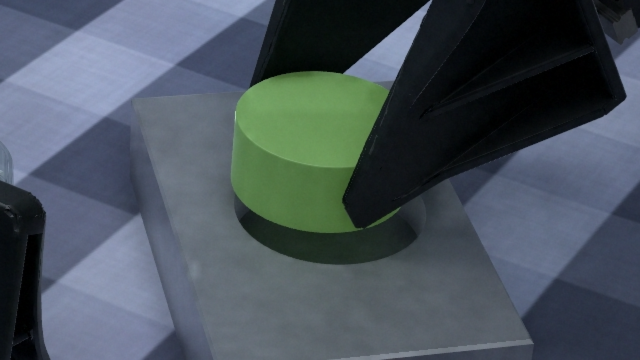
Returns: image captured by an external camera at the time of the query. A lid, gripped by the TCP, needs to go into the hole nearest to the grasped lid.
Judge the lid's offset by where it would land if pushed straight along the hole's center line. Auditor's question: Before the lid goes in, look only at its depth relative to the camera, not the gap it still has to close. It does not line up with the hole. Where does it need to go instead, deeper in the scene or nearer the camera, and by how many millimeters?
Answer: Nearer the camera, 6 mm
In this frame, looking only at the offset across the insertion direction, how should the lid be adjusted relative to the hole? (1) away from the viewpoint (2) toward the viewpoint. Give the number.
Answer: 2
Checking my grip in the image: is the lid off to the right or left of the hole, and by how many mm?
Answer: Left, 4 mm
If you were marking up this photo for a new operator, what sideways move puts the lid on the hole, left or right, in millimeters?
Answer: Right, 4 mm
